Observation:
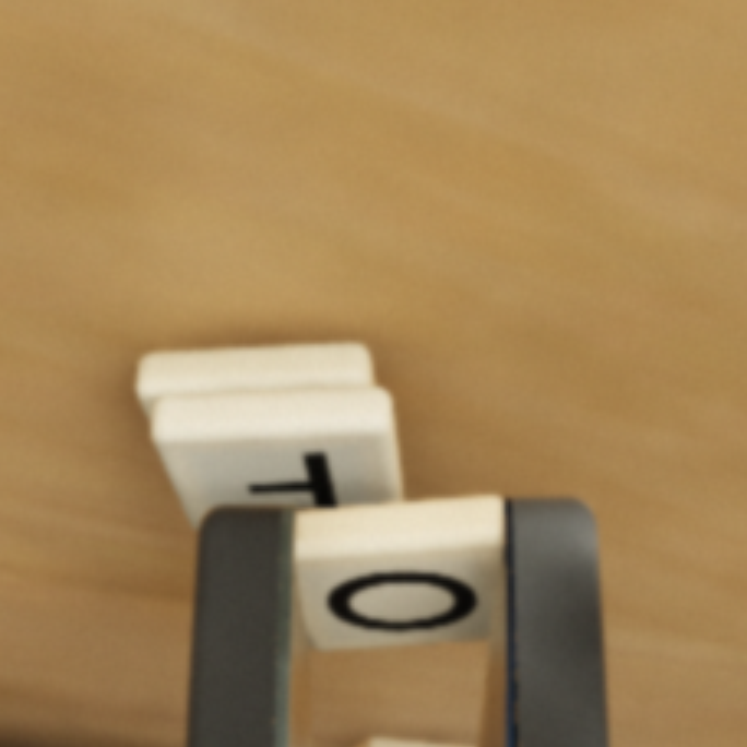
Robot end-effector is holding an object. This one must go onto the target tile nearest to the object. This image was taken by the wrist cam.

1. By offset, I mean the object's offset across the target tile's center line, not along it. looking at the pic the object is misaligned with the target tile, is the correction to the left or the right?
to the left
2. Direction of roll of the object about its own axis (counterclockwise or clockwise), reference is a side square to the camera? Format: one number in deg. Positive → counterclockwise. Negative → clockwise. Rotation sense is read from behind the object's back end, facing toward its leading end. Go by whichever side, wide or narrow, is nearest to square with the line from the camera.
9
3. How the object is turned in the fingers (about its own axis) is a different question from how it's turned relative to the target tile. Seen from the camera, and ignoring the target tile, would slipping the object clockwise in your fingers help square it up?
Yes
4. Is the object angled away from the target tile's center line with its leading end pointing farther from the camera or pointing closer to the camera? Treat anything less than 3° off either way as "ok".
farther
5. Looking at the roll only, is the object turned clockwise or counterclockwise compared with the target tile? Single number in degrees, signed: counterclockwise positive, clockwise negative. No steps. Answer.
6
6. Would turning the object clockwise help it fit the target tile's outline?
Yes.
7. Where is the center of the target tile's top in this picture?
(283, 486)
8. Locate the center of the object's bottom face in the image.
(400, 555)
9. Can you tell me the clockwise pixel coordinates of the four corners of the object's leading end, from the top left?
(257, 508), (508, 487), (527, 596), (310, 612)
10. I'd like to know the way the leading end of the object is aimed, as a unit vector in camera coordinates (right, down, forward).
[0.00, -0.85, 0.52]
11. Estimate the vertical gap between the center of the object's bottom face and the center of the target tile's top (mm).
6
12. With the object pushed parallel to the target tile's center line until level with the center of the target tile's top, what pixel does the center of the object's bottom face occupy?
(399, 486)
